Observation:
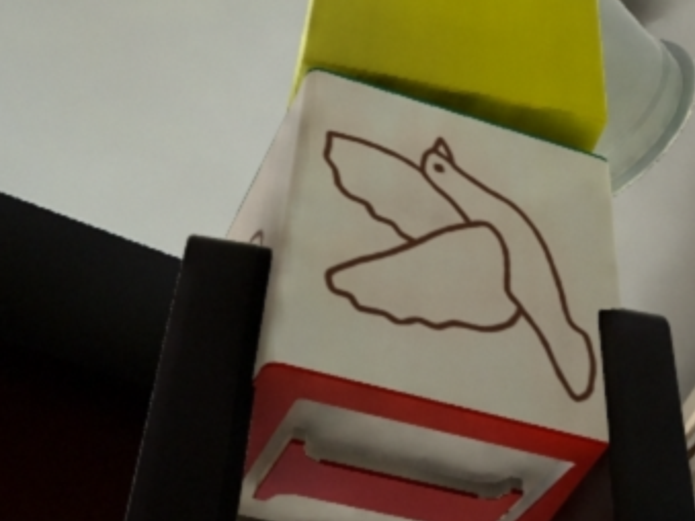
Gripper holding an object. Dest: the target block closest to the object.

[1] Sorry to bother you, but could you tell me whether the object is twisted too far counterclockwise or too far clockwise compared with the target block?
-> Clockwise
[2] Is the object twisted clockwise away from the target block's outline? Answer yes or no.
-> Yes
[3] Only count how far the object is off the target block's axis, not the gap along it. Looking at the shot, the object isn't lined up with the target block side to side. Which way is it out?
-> Left
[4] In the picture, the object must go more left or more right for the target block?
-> More right
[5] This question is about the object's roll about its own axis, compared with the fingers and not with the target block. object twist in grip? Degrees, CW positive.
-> +7°
